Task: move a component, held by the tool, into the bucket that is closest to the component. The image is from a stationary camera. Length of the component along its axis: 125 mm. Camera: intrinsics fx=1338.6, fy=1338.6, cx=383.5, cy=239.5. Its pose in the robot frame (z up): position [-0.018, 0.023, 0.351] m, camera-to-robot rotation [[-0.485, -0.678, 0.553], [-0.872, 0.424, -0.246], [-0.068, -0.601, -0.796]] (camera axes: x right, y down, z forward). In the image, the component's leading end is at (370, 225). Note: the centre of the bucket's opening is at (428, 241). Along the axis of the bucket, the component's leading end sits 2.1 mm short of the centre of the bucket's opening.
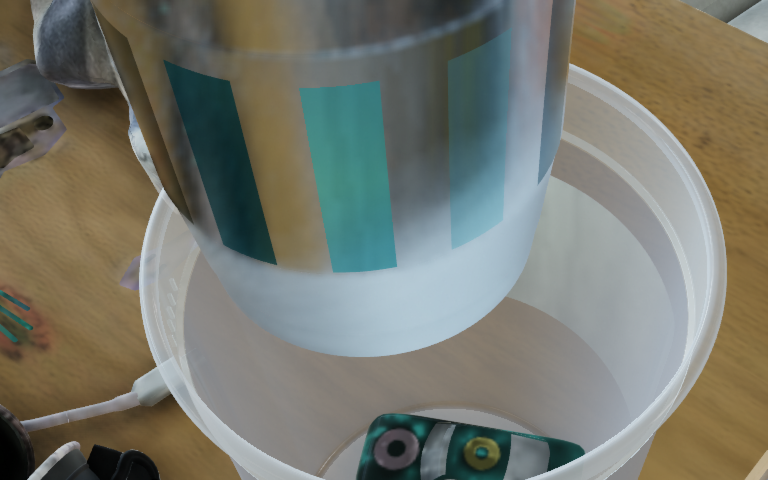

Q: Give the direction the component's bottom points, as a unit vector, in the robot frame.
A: [-0.01, 0.01, -1.00]

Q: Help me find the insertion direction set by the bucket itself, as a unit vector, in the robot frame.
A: [0.00, 0.00, -1.00]

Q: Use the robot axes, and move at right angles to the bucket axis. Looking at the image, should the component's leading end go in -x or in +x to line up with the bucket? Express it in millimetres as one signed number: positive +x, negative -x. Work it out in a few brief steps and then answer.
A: Move right ≈ 11.1 mm, along [-0.42, -0.91, 0.00]
Move away from the camera ≈ -3.7 mm, along [0.91, -0.42, 0.00]
x: 11.1 × -0.42 + -3.7 × 0.91 = -8.0 mm
Final answer: -8.0

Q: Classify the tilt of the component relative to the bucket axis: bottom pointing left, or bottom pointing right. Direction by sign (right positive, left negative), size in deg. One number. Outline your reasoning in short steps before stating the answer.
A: Bottom at (370, 225)
50 mm back along its center line: (349, 42)
If it were straight, that would be at (348, 45)
The difference has a component of 1.5 px right
At about 5.91 px/mm, that's 1.5 / 5.91 = 0.3 mm
Its back end leans asin(0.3 / 50) = 0° that way
Final answer: 0

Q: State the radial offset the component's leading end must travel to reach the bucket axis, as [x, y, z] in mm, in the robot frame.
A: [-8.0, -8.5, 0.0]

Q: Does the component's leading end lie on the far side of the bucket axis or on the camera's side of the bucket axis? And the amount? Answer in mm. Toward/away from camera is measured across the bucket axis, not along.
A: Far side, 3.7 mm

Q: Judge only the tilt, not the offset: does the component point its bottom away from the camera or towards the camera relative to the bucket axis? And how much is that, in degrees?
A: Towards, 1°

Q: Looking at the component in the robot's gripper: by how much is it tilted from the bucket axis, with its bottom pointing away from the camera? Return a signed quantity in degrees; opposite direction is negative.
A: -1

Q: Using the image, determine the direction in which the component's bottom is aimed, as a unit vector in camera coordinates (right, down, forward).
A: [0.06, 0.61, 0.79]

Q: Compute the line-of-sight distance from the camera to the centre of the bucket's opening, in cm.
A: 26.5 cm

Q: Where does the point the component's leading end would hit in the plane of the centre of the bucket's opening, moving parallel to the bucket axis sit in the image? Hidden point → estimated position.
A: (371, 231)
